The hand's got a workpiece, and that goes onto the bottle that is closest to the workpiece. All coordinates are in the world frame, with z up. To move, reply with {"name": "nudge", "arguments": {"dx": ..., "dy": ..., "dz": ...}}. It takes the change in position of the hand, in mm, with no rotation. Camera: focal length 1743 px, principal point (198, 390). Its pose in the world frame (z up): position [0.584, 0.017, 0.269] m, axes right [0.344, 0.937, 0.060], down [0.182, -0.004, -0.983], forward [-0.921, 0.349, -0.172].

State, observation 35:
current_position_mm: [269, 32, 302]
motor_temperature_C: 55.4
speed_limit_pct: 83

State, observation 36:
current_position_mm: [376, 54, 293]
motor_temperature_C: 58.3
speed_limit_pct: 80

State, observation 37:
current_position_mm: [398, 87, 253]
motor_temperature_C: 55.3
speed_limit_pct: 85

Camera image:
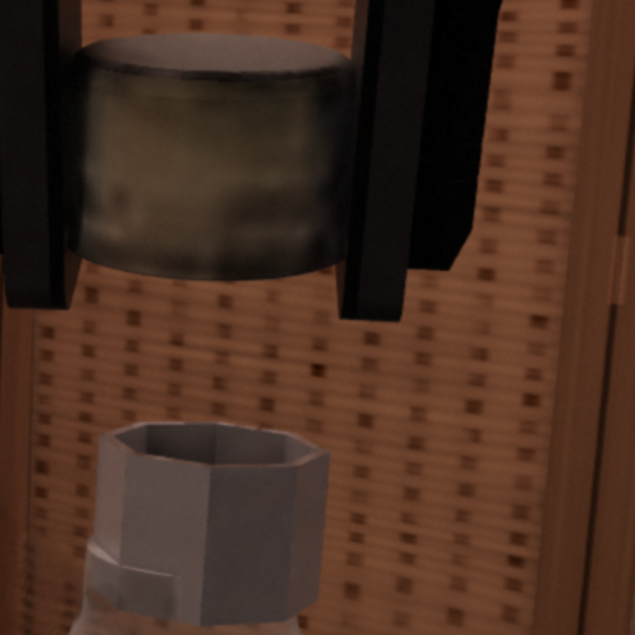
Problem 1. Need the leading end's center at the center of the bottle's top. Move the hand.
{"name": "nudge", "arguments": {"dx": 1, "dy": 2, "dz": -23}}

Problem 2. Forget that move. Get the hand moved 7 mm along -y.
{"name": "nudge", "arguments": {"dx": 0, "dy": -7, "dz": 0}}

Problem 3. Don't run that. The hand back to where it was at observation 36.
{"name": "nudge", "arguments": {"dx": -22, "dy": -33, "dz": 40}}

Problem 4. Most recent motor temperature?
55.3 C
